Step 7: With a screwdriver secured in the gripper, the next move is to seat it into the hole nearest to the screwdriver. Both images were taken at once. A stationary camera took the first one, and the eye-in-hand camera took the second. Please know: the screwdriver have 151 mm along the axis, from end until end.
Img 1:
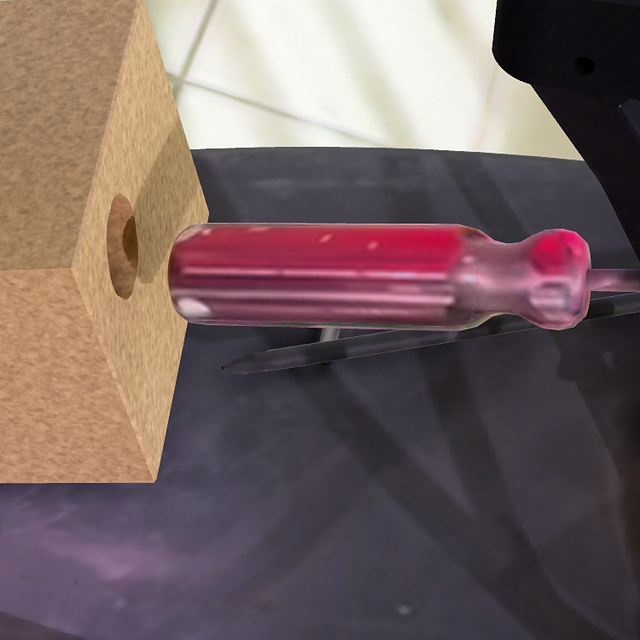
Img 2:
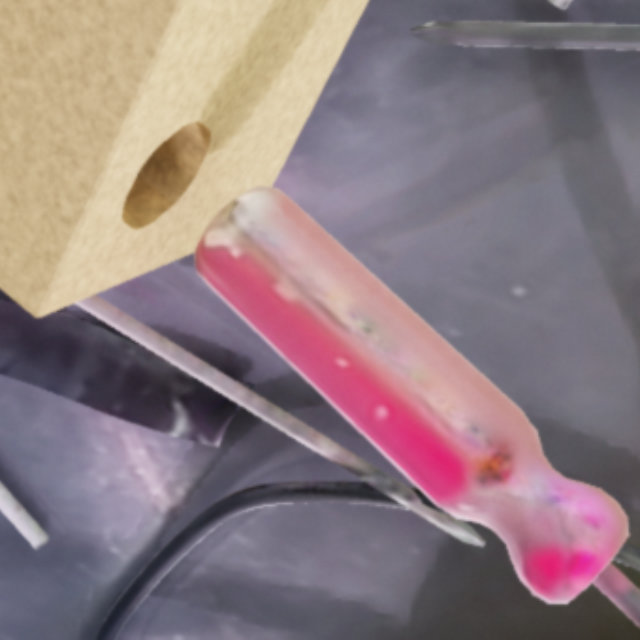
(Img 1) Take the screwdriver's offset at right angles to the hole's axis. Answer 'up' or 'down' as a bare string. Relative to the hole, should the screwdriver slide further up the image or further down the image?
up
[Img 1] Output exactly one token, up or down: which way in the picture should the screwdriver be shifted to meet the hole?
up
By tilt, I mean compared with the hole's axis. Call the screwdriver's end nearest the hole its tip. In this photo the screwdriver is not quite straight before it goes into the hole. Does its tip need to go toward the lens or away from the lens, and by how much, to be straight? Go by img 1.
Toward the lens, 5.4°
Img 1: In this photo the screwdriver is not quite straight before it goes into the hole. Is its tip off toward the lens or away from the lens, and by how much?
Away from the lens, 5.4°
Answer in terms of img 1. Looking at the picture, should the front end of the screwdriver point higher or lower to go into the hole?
lower
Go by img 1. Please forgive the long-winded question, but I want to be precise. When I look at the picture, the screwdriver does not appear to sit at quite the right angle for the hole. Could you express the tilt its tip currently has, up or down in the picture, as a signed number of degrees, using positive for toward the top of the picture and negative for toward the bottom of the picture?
+2.6°
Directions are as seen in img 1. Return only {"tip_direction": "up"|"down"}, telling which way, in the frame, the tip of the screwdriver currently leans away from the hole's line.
{"tip_direction": "up"}
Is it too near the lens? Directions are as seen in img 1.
No
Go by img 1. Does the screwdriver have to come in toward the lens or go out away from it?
in
